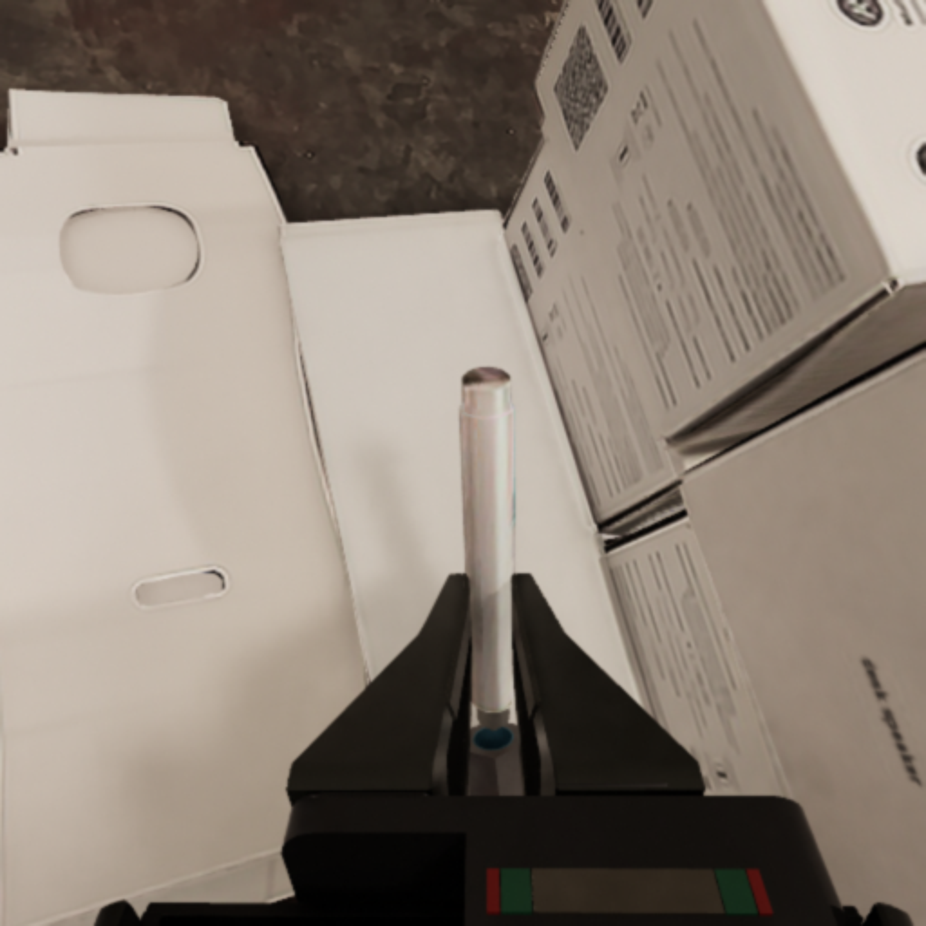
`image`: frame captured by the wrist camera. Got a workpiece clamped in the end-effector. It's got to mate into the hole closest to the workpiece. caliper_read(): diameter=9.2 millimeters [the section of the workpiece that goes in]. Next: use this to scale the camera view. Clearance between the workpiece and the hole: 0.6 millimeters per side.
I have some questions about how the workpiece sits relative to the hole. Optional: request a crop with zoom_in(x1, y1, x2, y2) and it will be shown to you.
zoom_in(400, 560, 590, 750)
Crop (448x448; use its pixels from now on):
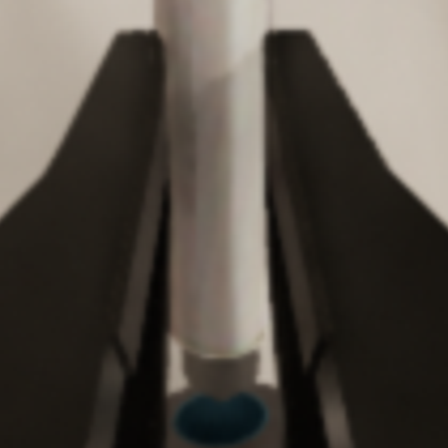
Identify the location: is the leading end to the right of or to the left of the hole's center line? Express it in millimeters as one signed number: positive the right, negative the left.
0
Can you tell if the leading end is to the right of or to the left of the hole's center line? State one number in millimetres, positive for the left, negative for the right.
0
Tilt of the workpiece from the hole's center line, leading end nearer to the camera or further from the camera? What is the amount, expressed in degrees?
15° further
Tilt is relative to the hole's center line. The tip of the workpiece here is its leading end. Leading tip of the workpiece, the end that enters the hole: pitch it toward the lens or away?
Toward the lens
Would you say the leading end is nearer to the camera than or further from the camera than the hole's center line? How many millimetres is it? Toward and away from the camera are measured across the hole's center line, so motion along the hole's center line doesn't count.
3 mm further
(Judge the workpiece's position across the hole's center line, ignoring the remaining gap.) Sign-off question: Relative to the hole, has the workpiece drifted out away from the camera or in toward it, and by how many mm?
Out away from the camera, 3 mm
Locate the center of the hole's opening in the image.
(220, 417)
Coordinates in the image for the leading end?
(221, 398)
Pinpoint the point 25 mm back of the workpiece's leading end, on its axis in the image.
(218, 240)
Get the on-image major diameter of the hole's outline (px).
87
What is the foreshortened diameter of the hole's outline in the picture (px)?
53
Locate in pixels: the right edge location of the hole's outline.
(264, 412)
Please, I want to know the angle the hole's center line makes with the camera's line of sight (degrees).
56
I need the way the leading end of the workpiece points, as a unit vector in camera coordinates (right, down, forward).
[0.04, 0.89, 0.45]
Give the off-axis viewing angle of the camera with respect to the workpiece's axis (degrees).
42
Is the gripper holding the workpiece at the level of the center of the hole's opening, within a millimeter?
Yes
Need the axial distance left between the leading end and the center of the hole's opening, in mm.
1
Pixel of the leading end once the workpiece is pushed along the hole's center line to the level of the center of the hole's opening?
(222, 402)
